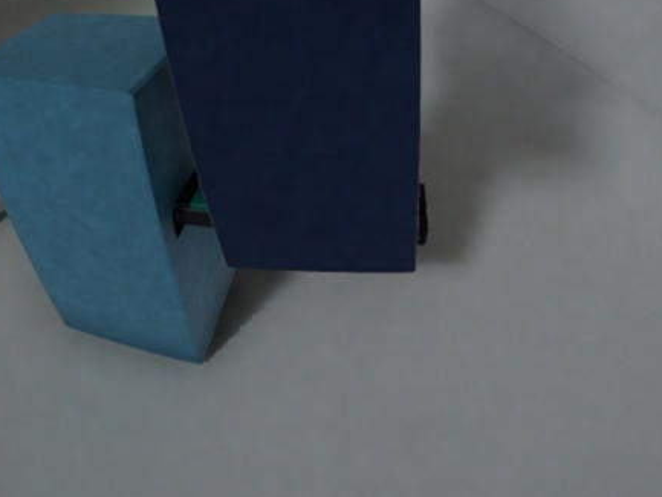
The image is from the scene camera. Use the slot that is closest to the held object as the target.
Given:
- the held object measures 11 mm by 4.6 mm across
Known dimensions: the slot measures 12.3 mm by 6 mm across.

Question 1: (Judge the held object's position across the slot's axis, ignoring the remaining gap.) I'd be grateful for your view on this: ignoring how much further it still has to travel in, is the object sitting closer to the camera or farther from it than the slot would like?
closer
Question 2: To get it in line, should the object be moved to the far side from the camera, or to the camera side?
To the far side from the camera, 1.8 mm.
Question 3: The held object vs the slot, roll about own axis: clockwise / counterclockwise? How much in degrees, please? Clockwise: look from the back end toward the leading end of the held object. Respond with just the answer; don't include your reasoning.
2 degrees clockwise
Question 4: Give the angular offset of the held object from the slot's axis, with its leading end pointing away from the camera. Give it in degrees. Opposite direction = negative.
+1
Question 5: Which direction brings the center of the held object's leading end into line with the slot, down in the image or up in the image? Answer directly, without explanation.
Down
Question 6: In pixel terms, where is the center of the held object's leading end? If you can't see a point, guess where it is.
(186, 193)
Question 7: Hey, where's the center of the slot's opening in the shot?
(187, 203)
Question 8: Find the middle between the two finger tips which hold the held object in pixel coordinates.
(326, 213)
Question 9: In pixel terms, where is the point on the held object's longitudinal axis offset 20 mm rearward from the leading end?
(307, 205)
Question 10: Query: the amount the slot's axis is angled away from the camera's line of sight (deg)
69
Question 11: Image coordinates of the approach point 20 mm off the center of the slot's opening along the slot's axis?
(305, 219)
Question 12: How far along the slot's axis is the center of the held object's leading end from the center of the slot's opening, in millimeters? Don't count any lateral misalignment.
0.3 mm
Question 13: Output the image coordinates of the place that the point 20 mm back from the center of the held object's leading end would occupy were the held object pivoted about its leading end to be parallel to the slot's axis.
(306, 210)
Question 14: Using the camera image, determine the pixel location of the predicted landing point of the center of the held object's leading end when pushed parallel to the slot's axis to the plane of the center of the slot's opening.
(184, 193)
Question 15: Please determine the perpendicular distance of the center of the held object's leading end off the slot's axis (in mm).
2.3
